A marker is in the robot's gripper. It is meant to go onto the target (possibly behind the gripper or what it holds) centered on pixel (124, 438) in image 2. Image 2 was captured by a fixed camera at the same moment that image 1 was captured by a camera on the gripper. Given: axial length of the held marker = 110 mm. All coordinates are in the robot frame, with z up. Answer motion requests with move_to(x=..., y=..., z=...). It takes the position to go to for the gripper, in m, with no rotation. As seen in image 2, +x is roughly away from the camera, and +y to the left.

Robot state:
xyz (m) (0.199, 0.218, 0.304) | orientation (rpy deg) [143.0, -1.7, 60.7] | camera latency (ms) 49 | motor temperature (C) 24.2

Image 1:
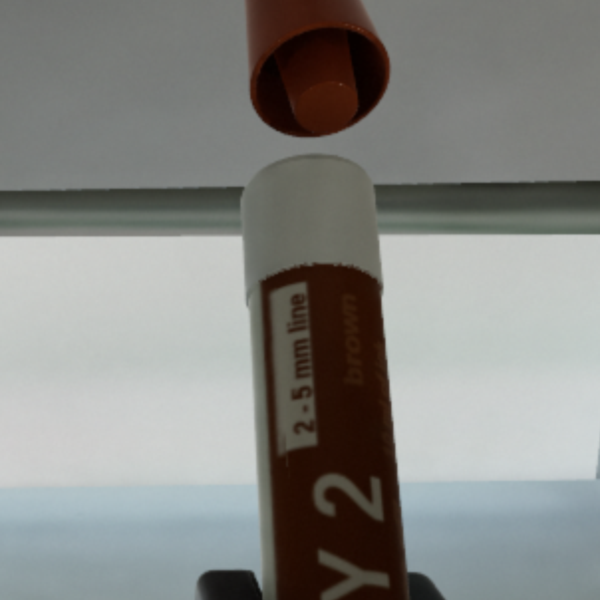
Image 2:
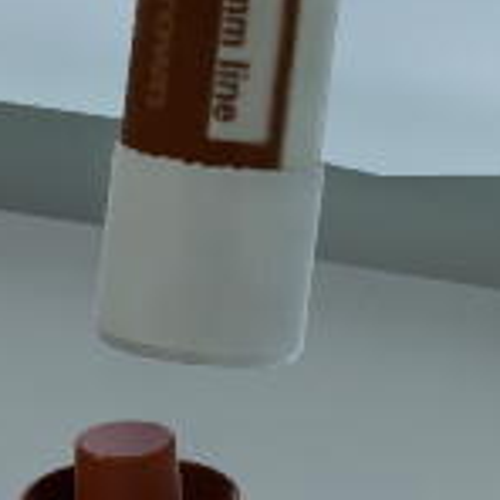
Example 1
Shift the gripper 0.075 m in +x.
move_to(x=0.274, y=0.218, z=0.304)
